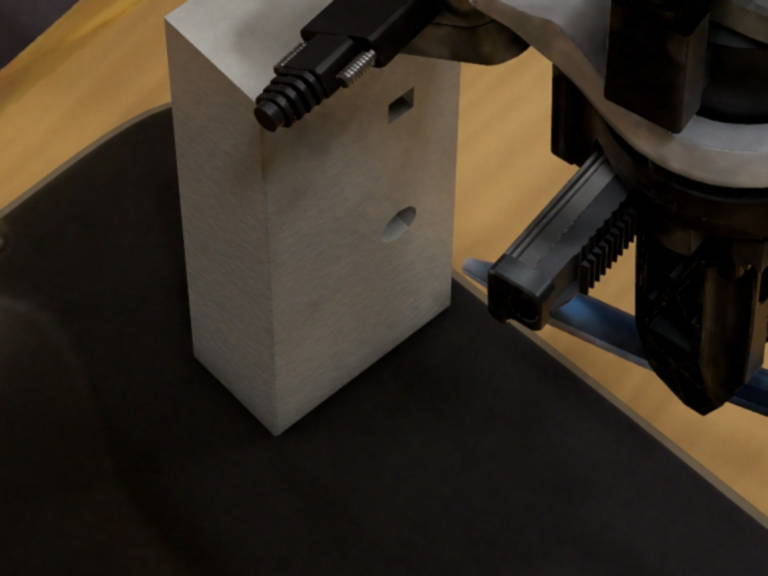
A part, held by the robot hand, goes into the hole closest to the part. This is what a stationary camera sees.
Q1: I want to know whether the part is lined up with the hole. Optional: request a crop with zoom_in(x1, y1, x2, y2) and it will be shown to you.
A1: zoom_in(330, 110, 700, 480)
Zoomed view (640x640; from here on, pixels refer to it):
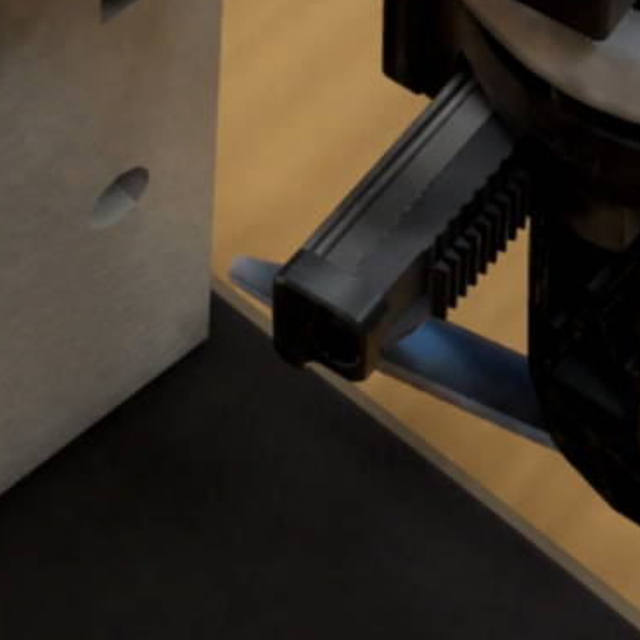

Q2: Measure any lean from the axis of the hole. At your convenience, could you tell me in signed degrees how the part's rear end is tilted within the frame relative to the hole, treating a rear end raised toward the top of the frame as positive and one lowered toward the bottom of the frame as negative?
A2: +17°

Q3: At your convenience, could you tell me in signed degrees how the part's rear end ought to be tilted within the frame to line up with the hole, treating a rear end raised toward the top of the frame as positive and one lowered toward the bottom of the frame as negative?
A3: -17°

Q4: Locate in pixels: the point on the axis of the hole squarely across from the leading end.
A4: (227, 299)

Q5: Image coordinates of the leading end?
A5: (236, 268)

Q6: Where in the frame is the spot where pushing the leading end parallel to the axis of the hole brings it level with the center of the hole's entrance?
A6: (127, 167)

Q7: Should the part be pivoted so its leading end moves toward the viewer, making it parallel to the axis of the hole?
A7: yes

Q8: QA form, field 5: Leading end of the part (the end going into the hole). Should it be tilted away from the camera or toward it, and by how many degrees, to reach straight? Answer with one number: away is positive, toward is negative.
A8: -11°

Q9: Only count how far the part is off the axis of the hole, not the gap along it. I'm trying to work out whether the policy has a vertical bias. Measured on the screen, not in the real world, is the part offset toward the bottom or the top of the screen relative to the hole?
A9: Top

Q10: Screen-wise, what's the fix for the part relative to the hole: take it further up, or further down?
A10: Take it further down on the screen.

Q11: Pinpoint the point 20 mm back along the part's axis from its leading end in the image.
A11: (357, 318)

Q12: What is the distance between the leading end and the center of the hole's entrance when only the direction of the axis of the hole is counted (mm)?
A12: 21.5

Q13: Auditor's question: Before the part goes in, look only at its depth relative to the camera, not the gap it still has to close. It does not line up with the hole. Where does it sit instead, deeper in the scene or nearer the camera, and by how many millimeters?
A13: Nearer the camera, 4.8 mm

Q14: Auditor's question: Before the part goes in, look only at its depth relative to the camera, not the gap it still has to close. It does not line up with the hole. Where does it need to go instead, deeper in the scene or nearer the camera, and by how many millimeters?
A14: Deeper in the scene, 4.8 mm

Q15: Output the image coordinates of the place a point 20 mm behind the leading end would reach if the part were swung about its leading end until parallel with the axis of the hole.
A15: (341, 365)

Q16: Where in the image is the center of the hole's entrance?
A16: (119, 197)

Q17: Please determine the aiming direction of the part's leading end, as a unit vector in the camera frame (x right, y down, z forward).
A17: [-0.77, -0.33, 0.55]
